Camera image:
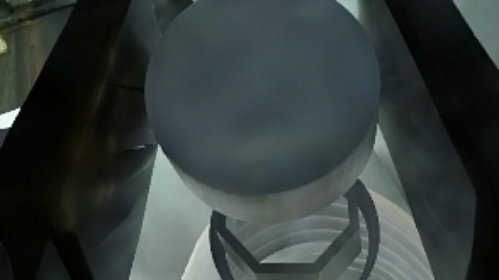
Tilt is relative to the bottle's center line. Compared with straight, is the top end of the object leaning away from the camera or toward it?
Toward
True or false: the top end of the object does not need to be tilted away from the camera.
False
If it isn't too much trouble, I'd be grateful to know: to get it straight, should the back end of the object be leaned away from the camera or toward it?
Away
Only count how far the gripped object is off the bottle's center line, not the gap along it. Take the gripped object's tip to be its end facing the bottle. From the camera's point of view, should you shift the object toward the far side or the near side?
The near side
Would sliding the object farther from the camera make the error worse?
Yes
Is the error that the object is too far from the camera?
Yes
